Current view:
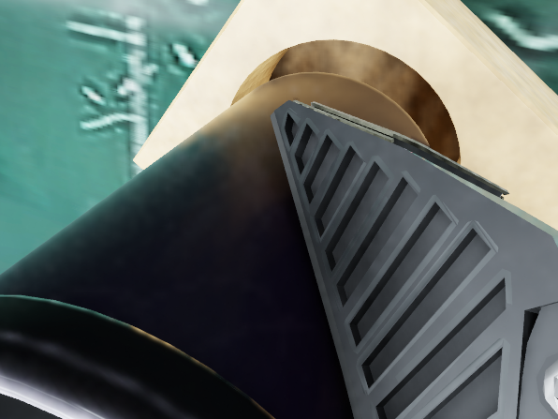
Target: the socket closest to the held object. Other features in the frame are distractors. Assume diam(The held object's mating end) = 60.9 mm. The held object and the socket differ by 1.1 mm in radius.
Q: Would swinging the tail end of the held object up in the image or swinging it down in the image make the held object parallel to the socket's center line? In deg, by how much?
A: Up, 1 deg

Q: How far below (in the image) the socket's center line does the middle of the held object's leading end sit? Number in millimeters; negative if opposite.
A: 5.9

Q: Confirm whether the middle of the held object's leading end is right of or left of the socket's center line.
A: Left

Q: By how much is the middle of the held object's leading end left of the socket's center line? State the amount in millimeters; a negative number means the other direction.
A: 2.8

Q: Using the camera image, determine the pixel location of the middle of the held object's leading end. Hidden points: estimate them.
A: [321, 185]

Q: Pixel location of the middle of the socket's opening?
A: [334, 163]

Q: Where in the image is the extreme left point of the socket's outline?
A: [224, 148]

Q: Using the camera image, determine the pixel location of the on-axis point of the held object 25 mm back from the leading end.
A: [291, 234]

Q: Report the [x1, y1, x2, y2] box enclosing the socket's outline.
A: [223, 40, 460, 265]

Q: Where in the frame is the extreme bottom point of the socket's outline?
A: [330, 263]

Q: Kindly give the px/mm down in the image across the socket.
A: 3.5

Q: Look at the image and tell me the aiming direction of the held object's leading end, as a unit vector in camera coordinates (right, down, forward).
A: [0.32, -0.45, 0.84]

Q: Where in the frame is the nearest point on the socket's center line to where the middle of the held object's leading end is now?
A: [332, 166]

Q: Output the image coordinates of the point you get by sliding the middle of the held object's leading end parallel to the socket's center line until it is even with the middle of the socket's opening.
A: [323, 182]
